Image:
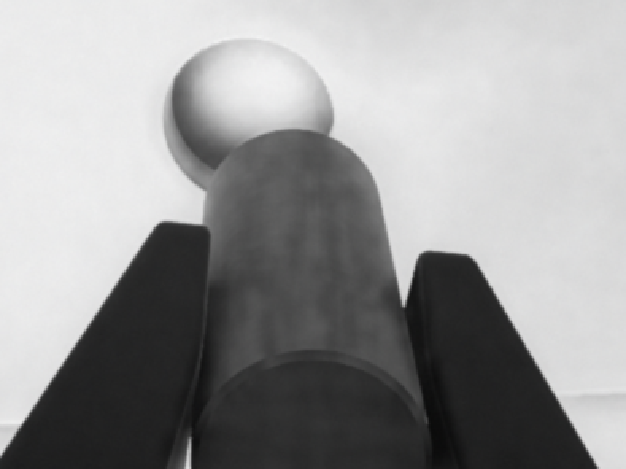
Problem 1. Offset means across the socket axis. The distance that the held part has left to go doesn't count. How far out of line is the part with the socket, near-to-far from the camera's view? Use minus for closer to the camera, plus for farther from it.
+1.0 mm
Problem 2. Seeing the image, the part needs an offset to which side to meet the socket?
The left
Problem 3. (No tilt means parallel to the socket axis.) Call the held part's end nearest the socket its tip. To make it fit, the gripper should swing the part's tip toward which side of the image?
Right
